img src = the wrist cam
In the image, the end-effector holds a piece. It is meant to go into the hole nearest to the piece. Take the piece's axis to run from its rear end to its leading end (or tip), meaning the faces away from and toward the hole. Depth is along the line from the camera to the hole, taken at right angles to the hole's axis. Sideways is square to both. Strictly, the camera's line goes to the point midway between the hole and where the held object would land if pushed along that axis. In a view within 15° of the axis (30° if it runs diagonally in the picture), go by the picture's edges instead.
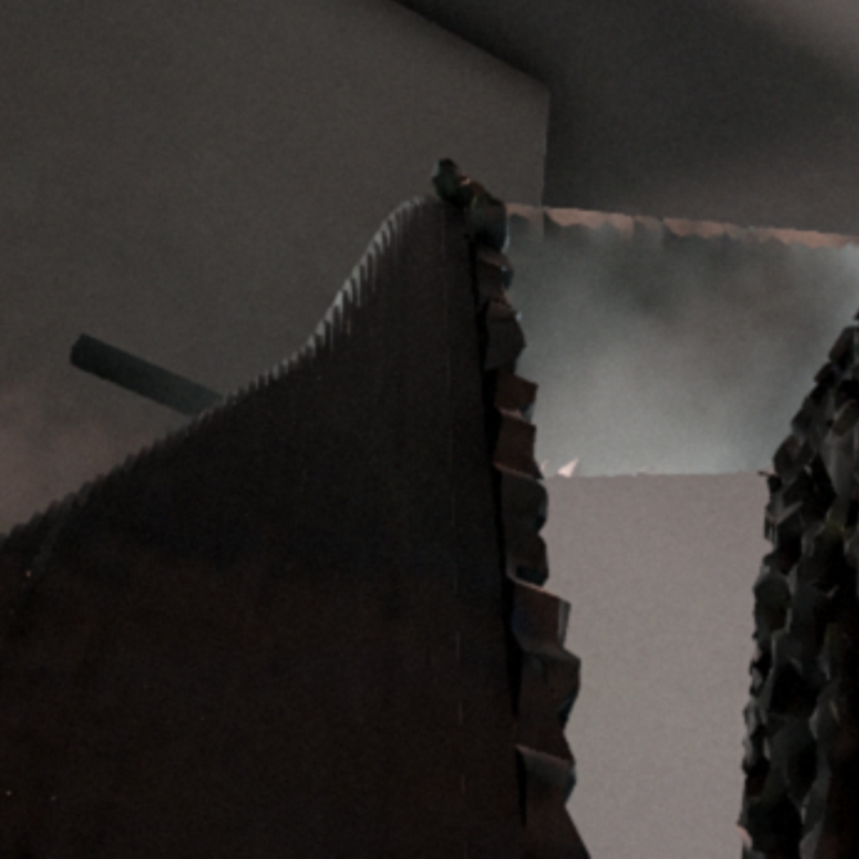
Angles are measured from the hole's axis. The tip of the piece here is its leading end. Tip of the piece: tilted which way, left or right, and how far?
15° to the right
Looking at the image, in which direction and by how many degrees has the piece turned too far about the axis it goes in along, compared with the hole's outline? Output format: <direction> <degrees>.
counterclockwise 22
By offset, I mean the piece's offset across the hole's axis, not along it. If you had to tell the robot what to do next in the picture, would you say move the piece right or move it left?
I'd say move it left.
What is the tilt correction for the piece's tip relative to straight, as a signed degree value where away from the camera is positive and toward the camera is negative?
+3°
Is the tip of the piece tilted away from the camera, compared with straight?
No
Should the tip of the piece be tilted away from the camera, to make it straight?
Yes
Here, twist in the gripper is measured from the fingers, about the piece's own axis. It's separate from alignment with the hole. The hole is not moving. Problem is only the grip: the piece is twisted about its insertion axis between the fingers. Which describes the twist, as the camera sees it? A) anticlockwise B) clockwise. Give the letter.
A
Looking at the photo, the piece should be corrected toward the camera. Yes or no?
No
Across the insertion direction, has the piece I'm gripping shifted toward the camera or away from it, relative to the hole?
It has shifted toward the camera.
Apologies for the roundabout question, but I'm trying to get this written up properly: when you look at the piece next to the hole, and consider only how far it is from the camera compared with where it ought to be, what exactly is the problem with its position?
It's too close to the camera
